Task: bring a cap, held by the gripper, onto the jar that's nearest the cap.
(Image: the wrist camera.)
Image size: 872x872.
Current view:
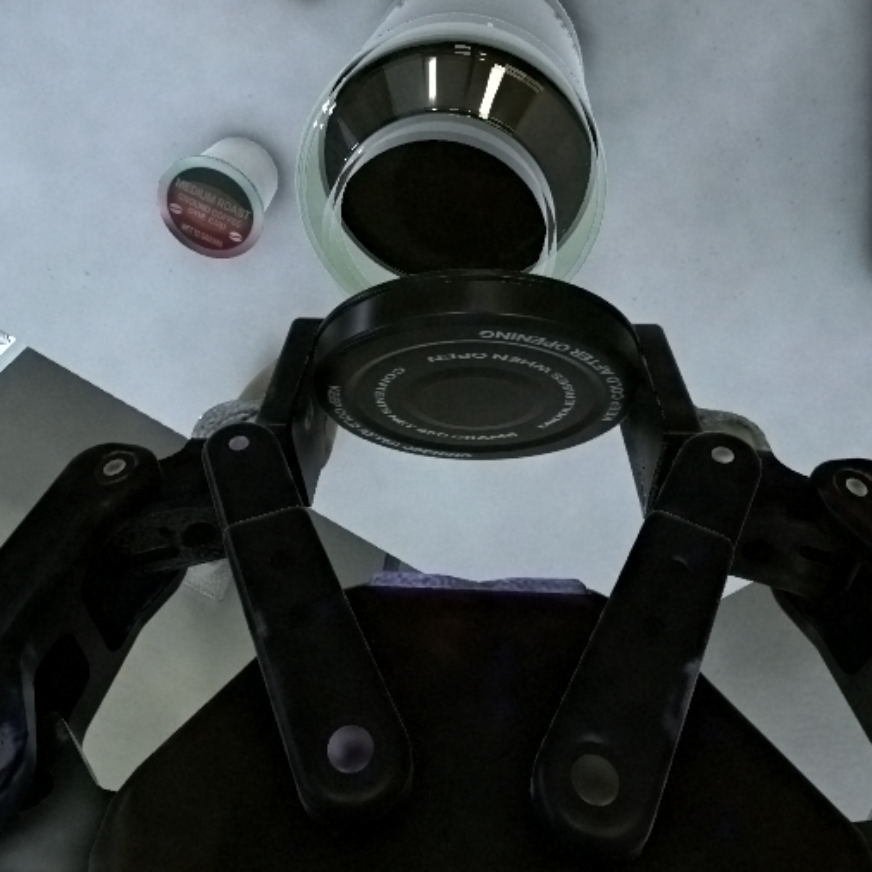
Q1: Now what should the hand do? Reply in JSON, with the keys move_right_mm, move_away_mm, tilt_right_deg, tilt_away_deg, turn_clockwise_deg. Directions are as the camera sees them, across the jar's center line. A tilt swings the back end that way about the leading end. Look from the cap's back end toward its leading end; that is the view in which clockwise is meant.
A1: {"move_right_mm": -12.5, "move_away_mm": -3.4, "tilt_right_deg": -6, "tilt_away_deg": -26, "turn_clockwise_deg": 0}
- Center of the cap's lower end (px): (474, 361)
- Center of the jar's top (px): (437, 249)
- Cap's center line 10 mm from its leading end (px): (474, 404)
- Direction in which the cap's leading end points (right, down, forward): [0.03, -0.89, 0.46]
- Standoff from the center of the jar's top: 42.2 mm
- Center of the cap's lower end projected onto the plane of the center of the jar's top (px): (483, 268)
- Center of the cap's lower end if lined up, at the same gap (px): (417, 339)
